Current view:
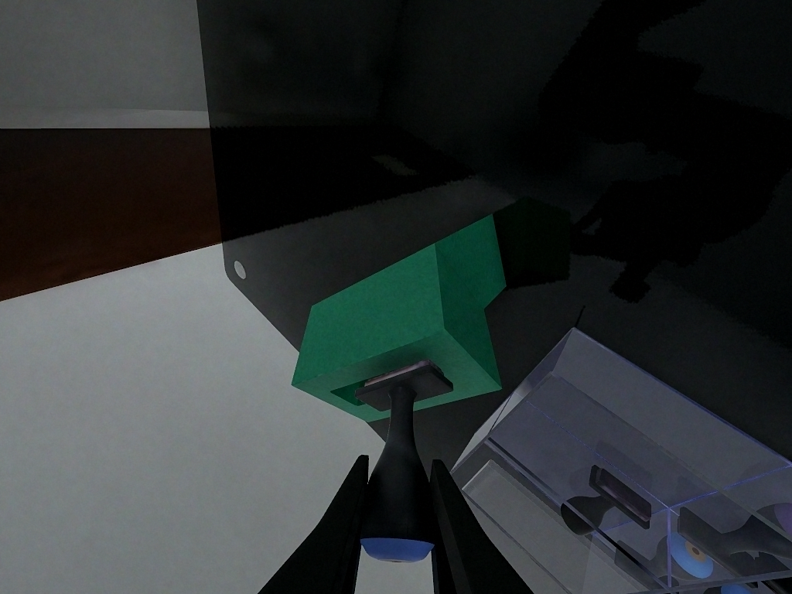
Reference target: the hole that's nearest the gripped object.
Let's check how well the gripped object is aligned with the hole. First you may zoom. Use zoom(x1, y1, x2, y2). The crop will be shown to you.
zoom(160, 134, 620, 594)
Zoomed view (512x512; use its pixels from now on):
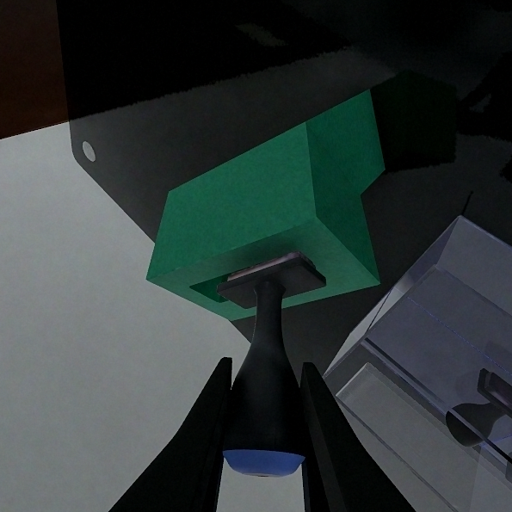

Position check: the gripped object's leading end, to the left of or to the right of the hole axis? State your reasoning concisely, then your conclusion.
Leading end at (270, 269), hole at (239, 284)
Gap along the axis ≈ 5.6 mm
Pushed straight in, it lands at (270, 256)
Its miss has a component of 30.1 px to the right
Scale that way ≈ 2.34 px/mm
Offset = 30.1 / 2.34 = 12.9 mm
=> right

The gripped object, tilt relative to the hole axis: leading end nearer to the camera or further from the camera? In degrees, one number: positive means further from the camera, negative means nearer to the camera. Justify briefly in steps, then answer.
Leading end at (270, 269)
50 mm back along its center line: (264, 427)
If it were straight, that would be at (270, 428)
The difference has a component of 0.9 px nearer to the camera
At about 0.46 px/mm, that's 0.9 / 0.46 = 2.0 mm
Its back end leans asin(2.0 / 50) = 2° that way, so its leading end points further from the camera
=> +2

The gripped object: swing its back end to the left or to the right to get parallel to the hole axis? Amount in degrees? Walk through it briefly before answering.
Leading end at (270, 269)
50 mm back along its center line: (264, 427)
If it were straight, that would be at (270, 428)
The difference has a component of 6.6 px to the left
At about 3.5 px/mm, that's 6.6 / 3.5 = 1.9 mm
Its back end leans asin(1.9 / 50) = 2° that way, so its leading end points to the right
=> right, 2 deg

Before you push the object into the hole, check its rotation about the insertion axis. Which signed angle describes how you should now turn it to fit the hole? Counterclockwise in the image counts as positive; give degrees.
-3°

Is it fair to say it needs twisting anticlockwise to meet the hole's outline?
No

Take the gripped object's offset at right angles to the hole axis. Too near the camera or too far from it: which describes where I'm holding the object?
Too near the camera.

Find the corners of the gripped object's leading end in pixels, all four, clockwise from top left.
(227, 273), (298, 248), (316, 263), (247, 286)

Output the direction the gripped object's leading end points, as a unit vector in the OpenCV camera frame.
[0.05, -0.71, 0.70]

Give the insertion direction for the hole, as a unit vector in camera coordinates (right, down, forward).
[0.02, -0.74, 0.67]

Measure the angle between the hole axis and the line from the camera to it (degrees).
65 deg

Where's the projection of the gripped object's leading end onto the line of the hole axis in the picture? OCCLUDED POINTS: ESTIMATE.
(238, 296)
